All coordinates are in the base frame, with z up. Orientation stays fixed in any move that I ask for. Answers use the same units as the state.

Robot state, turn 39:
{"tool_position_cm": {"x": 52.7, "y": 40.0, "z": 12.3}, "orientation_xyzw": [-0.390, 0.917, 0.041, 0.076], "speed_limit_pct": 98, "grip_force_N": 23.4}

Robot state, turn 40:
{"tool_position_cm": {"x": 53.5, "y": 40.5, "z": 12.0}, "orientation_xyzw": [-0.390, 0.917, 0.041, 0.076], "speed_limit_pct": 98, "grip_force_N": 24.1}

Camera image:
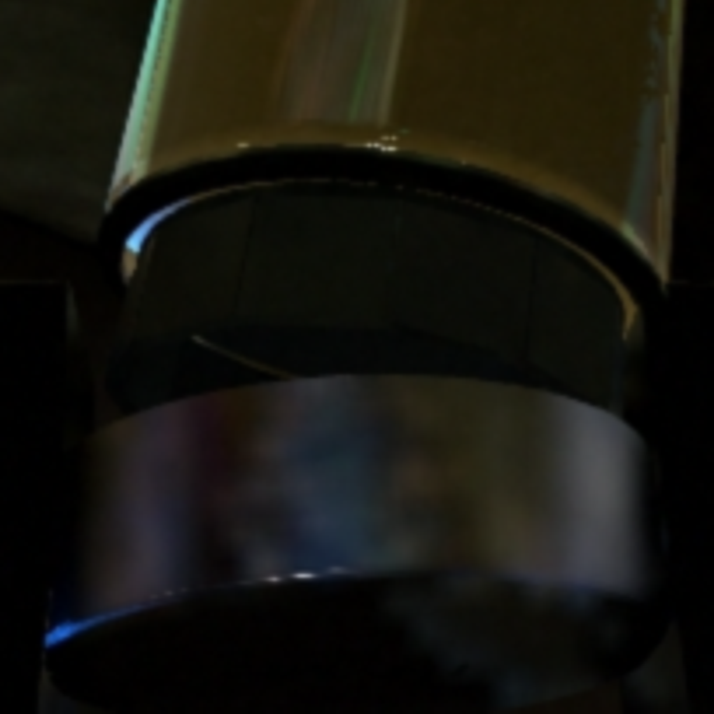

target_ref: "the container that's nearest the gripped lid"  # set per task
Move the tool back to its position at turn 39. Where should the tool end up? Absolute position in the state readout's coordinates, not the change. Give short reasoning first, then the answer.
Now at {"x": 53.5, "y": 40.5, "z": 12.0}
Move by {"x": -0.8, "y": -0.5, "z": 0.3}
x: 53.5 - 0.8 = 52.7
y: 40.5 - 0.5 = 40.0
z: 12.0 + 0.3 = 12.3
Answer: {"x": 52.7, "y": 40.0, "z": 12.3}

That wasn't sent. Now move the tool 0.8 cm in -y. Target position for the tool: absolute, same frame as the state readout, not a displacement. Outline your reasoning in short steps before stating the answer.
Now at {"x": 53.5, "y": 40.5, "z": 12.0}
Move by {"x": 0.0, "y": -0.8, "z": 0.0}
x: 53.5 + 0.0 = 53.5
y: 40.5 - 0.8 = 39.7
z: 12.0 + 0.0 = 12.0
Answer: {"x": 53.5, "y": 39.7, "z": 12.0}
